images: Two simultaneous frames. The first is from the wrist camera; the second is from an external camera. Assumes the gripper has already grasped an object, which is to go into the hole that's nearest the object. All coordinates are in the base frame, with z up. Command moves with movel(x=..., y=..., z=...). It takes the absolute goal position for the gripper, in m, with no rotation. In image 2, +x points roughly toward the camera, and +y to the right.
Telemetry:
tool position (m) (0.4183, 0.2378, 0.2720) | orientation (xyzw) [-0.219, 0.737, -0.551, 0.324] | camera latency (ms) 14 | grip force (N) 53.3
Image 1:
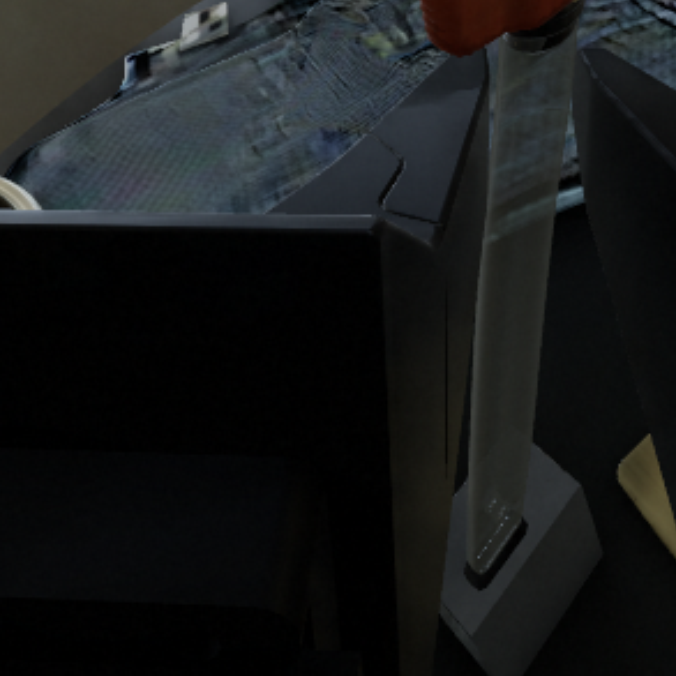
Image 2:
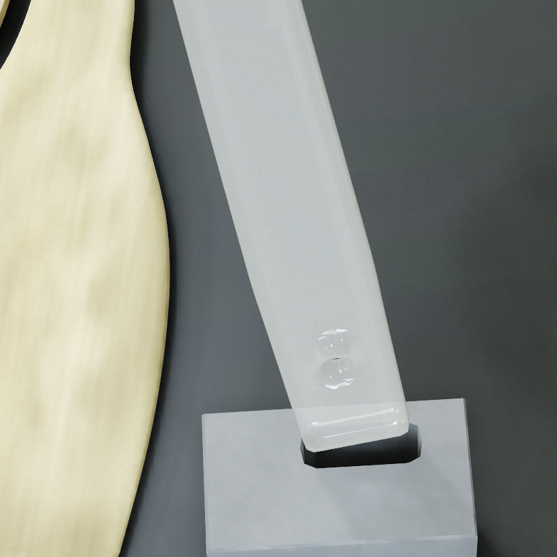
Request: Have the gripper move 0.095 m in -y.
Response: movel(x=0.4183, y=0.1428, z=0.2720)
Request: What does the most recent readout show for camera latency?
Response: 14 ms
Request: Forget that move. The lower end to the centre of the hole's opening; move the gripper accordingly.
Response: movel(x=0.4184, y=0.2383, z=0.2685)
